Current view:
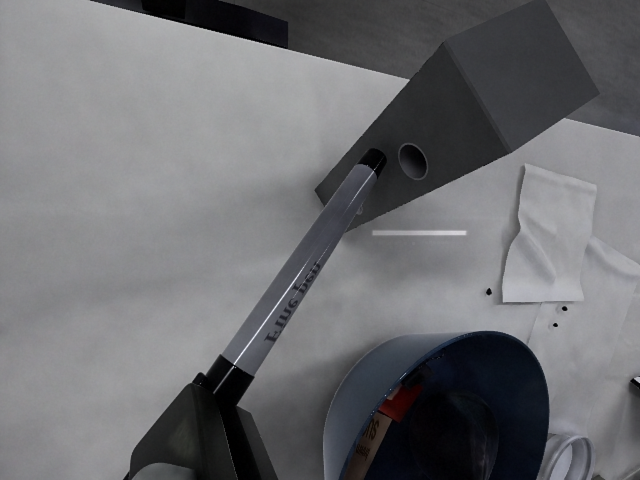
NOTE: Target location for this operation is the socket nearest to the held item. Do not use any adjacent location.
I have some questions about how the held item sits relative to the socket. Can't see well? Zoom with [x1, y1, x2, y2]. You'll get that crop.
[280, 60, 480, 260]
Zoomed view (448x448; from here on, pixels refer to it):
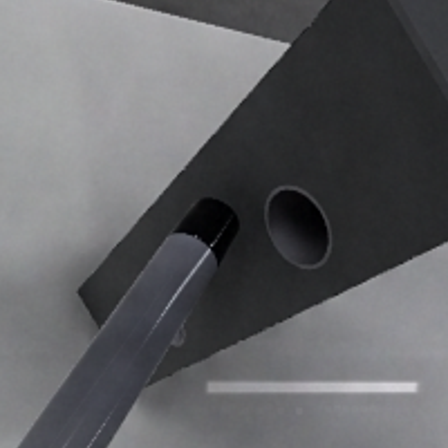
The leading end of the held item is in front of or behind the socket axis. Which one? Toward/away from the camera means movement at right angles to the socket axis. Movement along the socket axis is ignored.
Behind
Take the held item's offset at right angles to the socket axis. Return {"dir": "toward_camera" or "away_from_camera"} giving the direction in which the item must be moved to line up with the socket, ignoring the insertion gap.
{"dir": "toward_camera"}
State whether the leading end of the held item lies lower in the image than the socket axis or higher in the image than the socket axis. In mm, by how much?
Higher, 8 mm
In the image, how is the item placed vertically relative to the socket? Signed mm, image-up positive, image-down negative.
+8 mm
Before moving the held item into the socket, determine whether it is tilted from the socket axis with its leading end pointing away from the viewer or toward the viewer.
Away
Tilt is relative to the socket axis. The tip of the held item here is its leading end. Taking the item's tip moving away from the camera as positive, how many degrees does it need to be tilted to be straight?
-7°
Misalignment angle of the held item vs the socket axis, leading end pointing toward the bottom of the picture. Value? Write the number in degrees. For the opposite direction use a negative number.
-22
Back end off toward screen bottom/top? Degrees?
Toward screen bottom, 22°
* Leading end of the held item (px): [217, 215]
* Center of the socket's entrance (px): [296, 228]
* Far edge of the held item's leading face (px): [203, 225]
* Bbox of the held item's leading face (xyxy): [193, 195, 241, 235]
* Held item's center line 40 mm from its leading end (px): [93, 400]
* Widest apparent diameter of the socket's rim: 81 px
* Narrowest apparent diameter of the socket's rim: 54 px
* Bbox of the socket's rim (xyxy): [267, 189, 328, 265]
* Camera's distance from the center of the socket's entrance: 12.0 cm
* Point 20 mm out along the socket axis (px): [200, 285]
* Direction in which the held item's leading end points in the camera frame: [0.52, -0.78, 0.35]
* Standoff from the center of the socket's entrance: 4 mm
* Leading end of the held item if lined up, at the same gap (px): [276, 240]
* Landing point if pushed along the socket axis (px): [236, 205]
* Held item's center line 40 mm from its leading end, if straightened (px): [17, 326]
